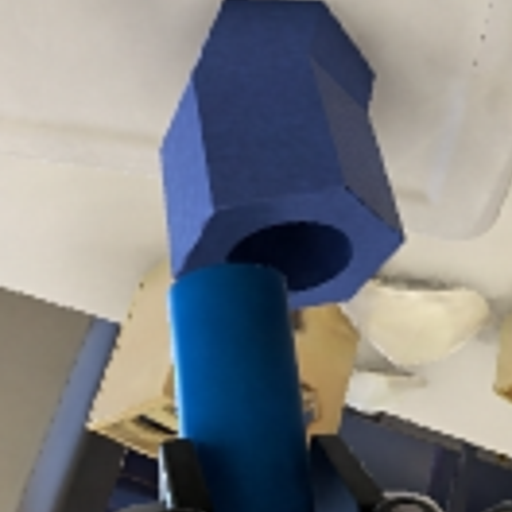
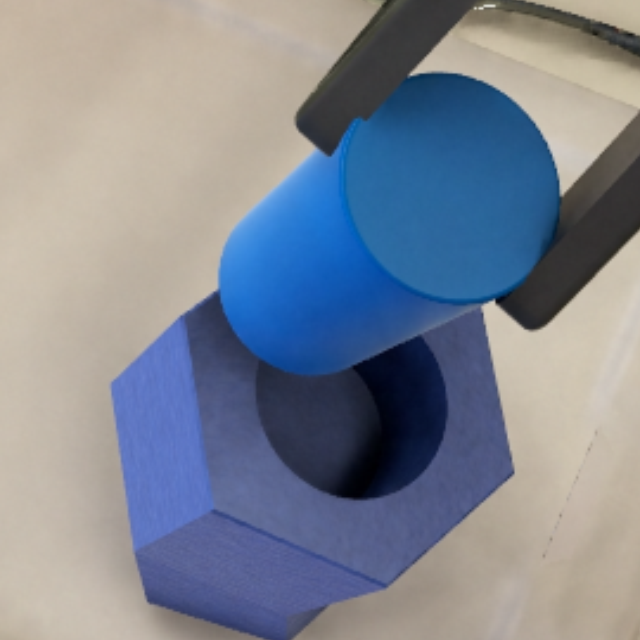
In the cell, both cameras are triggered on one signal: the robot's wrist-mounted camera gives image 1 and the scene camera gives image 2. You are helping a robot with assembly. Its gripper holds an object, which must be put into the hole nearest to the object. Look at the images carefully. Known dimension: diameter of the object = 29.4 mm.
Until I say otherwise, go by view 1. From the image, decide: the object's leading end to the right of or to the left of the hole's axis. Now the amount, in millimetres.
Left, 17.0 mm
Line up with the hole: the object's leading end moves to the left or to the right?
Right
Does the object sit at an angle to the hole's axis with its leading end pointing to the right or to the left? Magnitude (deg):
Right, 1°
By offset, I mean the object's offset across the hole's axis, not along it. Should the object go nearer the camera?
No
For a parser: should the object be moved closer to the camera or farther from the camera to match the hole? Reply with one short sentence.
It should be moved farther from the camera.
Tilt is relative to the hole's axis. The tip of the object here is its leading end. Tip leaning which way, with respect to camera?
Toward the camera.
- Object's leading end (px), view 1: (227, 288)
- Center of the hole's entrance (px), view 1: (289, 260)
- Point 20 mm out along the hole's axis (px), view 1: (301, 326)
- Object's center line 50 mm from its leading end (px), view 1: (248, 489)
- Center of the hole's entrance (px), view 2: (353, 396)
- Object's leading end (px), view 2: (307, 284)
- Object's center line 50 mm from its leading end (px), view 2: (426, 204)
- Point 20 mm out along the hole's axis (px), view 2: (403, 367)
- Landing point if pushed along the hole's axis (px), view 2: (283, 304)
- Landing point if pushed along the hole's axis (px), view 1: (222, 251)
